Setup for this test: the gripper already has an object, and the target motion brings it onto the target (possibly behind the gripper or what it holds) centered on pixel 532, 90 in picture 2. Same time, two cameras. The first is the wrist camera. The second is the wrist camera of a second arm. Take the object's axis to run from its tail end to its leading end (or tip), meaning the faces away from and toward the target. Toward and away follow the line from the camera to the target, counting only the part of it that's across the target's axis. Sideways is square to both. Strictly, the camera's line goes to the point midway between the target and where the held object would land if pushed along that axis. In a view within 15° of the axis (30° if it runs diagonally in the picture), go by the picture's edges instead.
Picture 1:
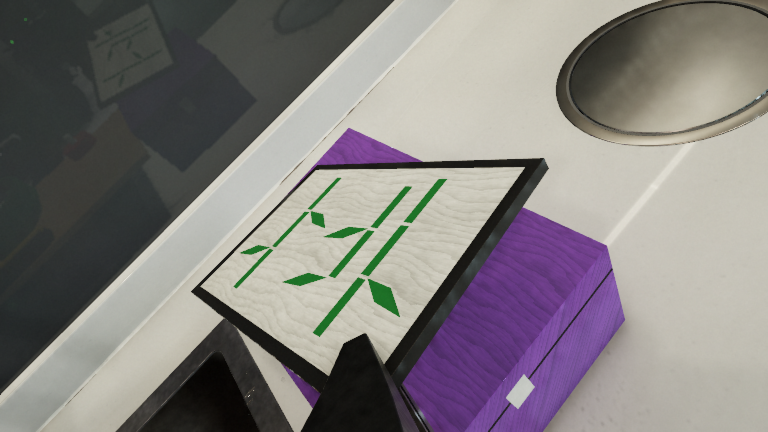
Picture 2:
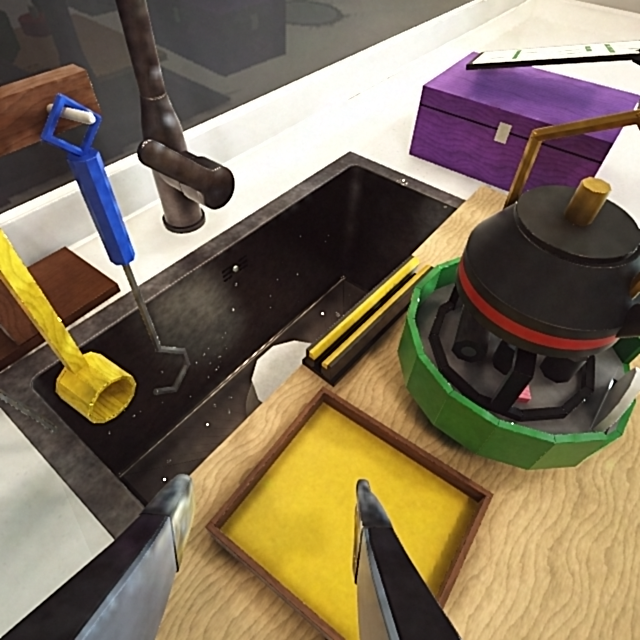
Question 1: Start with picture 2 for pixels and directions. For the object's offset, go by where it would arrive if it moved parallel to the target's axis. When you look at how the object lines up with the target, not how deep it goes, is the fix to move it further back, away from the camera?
Yes
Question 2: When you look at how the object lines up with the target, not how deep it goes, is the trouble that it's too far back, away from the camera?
No
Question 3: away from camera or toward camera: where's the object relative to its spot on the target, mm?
toward camera, 8 mm
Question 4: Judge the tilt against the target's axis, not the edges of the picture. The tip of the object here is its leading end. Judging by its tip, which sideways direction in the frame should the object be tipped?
Left
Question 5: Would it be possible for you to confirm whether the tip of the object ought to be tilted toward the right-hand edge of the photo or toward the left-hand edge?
It ought to be tilted toward the left-hand edge.
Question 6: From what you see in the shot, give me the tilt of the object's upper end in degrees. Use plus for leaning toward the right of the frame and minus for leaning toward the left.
-13°
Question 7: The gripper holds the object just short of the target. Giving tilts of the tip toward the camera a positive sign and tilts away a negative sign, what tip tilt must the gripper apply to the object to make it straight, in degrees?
-10°
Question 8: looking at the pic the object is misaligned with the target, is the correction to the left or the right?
to the left
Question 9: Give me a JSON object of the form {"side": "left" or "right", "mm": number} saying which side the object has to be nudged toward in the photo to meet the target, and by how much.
{"side": "left", "mm": 16}
